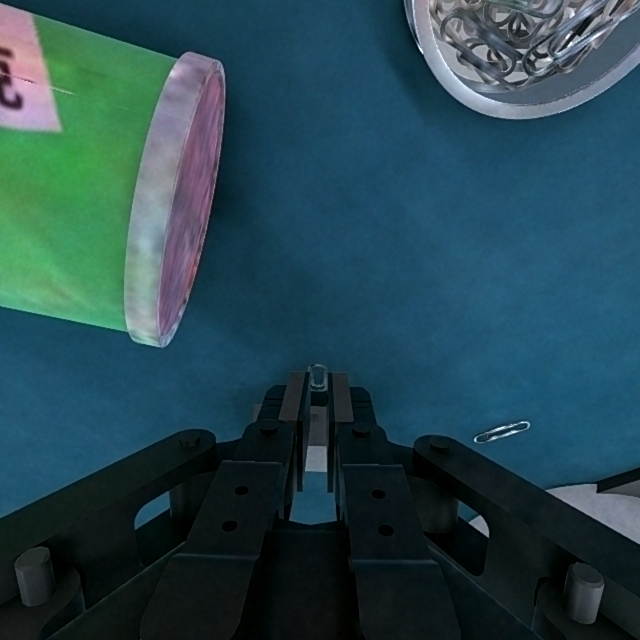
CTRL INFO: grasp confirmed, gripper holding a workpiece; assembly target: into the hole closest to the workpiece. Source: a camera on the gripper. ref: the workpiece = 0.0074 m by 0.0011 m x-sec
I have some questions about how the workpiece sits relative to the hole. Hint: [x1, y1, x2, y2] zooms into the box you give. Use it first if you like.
[250, 320, 370, 440]
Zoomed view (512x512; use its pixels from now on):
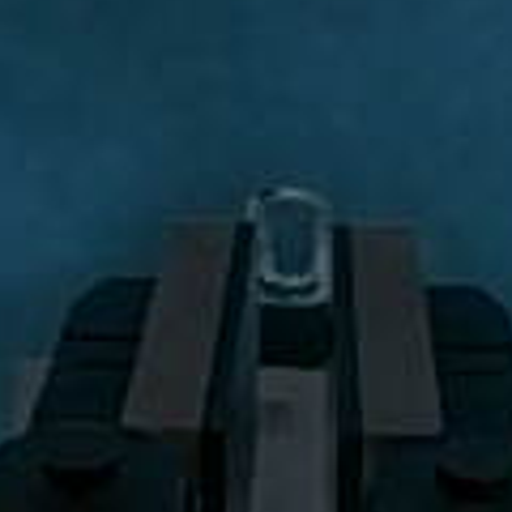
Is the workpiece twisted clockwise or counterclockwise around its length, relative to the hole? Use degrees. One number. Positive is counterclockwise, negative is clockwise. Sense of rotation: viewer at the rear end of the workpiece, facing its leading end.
-1.9
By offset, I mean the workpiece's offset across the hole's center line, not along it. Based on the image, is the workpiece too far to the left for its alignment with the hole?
No
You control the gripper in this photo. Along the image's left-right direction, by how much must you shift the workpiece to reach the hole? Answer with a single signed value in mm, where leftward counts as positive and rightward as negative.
+2.0 mm
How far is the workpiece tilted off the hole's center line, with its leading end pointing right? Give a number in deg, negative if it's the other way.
2.2
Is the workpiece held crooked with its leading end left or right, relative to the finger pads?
Left
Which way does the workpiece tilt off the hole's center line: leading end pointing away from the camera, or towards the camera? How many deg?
Away, 11.8 degrees
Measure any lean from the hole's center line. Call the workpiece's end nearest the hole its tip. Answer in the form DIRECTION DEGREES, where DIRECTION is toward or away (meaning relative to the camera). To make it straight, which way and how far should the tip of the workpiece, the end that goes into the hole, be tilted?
toward 11.8
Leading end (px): [286, 300]
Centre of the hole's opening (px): [239, 415]
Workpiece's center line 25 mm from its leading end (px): [297, 204]
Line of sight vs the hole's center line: 25.5 degrees
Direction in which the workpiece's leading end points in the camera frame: [-0.04, 0.44, 0.90]
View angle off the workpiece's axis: 17.3 degrees
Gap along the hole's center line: 24.6 mm
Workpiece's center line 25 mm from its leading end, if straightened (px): [321, 149]
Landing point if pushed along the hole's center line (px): [259, 419]
